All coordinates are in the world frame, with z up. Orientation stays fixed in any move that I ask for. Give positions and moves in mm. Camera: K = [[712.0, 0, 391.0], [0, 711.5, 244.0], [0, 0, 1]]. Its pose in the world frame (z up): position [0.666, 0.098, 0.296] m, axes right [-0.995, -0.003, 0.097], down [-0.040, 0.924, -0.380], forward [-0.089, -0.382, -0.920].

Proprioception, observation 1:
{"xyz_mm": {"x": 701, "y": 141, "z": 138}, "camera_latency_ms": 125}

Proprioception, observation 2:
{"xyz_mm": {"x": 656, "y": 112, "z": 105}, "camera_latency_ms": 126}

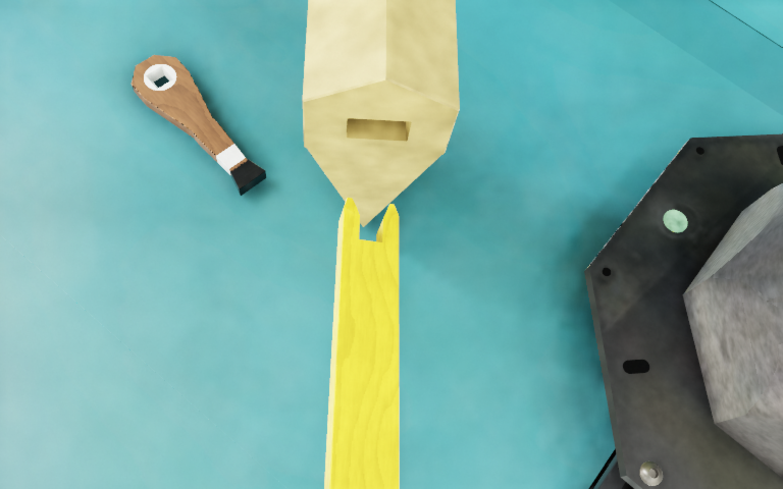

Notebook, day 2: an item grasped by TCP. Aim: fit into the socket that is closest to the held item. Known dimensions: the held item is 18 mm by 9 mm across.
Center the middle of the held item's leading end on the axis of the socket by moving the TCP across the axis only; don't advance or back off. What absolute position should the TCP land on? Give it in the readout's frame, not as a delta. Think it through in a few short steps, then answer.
Now at {"x": 656, "y": 112, "z": 105}
Move by {"x": -3, "y": 0, "z": -2}
x: 656 - 3 = 653
y: 112 + 0 = 112
z: 105 - 2 = 103
Answer: {"x": 653, "y": 112, "z": 103}
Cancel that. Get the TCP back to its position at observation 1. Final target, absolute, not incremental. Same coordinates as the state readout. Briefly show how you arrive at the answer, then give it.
Now at {"x": 656, "y": 112, "z": 105}
Move by {"x": 45, "y": 29, "z": 33}
x: 656 + 45 = 701
y: 112 + 29 = 141
z: 105 + 33 = 138
Answer: {"x": 701, "y": 141, "z": 138}
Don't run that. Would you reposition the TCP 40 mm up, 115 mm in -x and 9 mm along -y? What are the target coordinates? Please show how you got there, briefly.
Now at {"x": 656, "y": 112, "z": 105}
Move by {"x": -115, "y": -9, "z": 40}
x: 656 - 115 = 541
y: 112 - 9 = 103
z: 105 + 40 = 145
Answer: {"x": 541, "y": 103, "z": 145}
